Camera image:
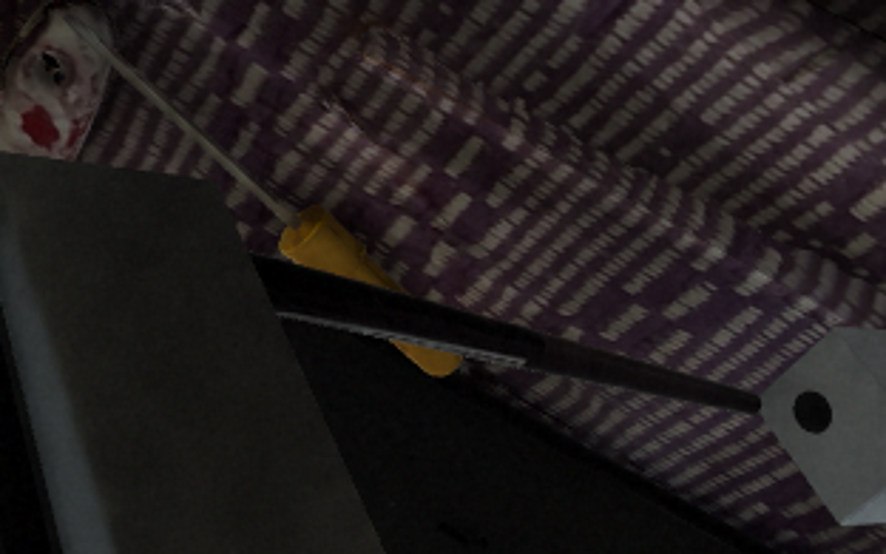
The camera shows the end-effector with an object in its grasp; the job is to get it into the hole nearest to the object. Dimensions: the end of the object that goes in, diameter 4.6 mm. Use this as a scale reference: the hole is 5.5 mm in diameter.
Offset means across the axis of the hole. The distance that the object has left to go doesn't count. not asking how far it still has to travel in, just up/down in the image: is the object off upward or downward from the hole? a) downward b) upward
b
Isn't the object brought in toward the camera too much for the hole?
No
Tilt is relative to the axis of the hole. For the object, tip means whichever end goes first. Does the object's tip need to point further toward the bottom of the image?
No
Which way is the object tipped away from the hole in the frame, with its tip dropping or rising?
dropping
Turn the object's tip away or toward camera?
toward
